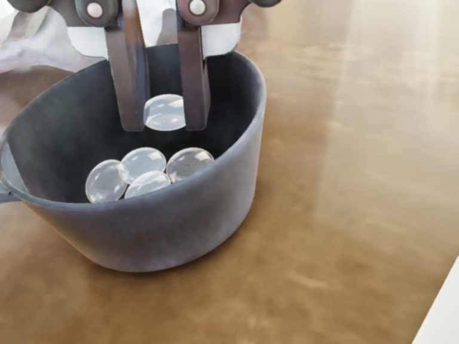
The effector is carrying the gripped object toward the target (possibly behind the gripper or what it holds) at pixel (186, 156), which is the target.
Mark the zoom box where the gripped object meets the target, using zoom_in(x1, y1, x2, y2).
zoom_in(120, 100, 240, 220)
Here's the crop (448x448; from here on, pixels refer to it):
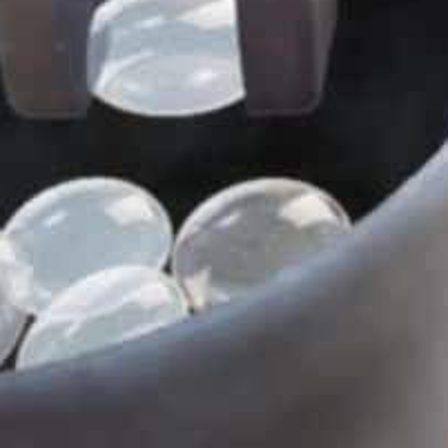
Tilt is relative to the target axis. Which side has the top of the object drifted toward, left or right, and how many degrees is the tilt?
Right, 11°
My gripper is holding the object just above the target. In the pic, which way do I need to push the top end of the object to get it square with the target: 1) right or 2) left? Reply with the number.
2
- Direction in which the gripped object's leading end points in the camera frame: [0.03, 0.84, 0.53]
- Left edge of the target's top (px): (194, 227)
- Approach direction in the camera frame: [0.19, 0.75, 0.64]
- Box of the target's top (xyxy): [193, 174, 302, 246]
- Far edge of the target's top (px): (238, 178)
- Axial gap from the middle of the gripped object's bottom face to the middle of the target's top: 17.3 mm
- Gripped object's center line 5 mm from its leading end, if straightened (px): (166, 38)
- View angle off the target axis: 53°
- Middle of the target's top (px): (248, 210)
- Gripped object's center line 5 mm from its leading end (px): (175, 34)
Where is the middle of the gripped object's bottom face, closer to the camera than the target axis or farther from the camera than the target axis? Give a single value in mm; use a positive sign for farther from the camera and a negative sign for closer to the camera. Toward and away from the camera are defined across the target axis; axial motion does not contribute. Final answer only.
-0.2
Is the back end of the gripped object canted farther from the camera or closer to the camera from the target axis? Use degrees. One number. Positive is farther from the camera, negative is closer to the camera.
6
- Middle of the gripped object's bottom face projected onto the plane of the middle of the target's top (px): (224, 218)
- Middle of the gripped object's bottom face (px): (180, 81)
